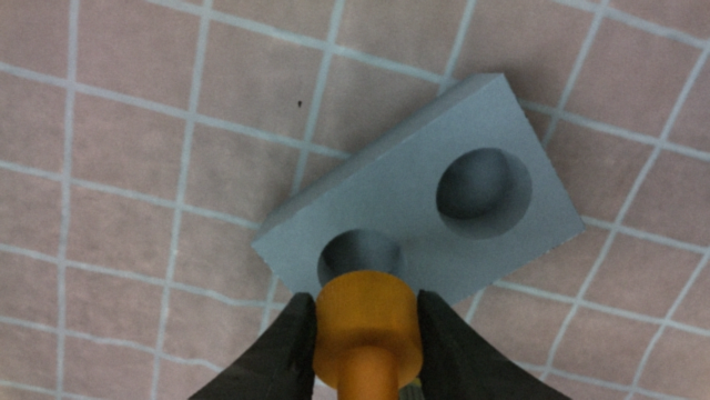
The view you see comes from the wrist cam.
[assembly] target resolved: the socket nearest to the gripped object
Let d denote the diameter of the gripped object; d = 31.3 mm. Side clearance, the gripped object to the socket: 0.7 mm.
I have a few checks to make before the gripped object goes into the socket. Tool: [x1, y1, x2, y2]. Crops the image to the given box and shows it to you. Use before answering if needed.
[220, 150, 470, 400]
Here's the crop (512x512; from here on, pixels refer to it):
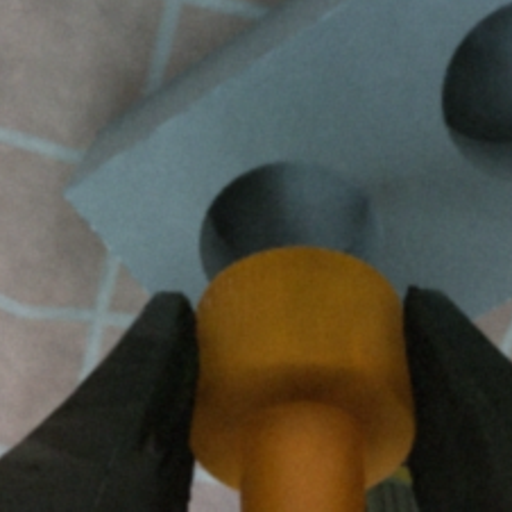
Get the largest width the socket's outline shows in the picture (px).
185
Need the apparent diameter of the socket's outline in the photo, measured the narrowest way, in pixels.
165
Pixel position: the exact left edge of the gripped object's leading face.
(195, 327)
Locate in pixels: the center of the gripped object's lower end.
(298, 323)
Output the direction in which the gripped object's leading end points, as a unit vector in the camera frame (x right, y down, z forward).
[0.00, -0.52, 0.85]
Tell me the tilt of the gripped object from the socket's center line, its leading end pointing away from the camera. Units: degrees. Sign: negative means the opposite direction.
-13.5
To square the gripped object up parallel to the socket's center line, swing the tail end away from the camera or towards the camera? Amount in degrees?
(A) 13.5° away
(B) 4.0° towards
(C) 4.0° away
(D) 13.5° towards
D
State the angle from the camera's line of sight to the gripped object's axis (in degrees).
47.6
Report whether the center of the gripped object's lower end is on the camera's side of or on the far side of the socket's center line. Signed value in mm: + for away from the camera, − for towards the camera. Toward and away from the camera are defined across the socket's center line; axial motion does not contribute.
0.6
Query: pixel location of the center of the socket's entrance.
(291, 246)
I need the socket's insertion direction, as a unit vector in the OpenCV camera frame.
[-0.01, -0.31, 0.95]
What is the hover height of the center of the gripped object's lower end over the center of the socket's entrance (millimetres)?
22.3
